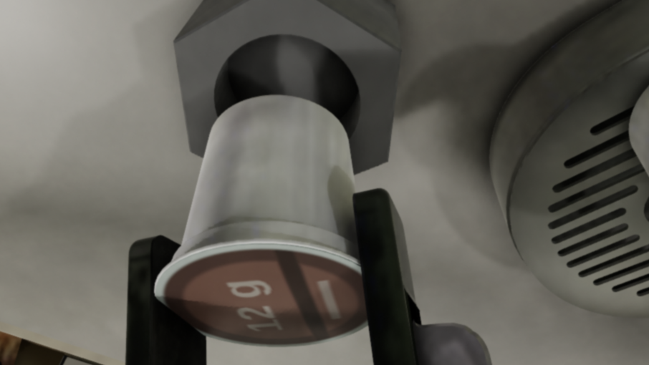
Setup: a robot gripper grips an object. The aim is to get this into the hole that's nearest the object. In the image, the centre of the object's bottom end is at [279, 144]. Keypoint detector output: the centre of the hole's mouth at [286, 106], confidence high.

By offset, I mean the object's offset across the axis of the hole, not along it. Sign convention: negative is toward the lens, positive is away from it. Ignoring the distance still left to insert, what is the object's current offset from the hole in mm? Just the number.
5.8

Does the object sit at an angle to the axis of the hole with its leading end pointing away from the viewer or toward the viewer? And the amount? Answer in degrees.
14.1° toward

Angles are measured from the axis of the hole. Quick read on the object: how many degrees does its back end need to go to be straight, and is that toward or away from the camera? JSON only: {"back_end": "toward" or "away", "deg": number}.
{"back_end": "toward", "deg": 14.1}

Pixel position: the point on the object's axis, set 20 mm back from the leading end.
[276, 206]

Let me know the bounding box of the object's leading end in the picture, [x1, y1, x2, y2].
[209, 92, 348, 187]

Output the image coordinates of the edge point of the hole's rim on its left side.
[214, 88]

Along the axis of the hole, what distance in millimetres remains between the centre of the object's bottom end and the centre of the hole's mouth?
10.3 mm

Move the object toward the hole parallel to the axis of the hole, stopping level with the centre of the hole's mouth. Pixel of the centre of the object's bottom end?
[284, 124]
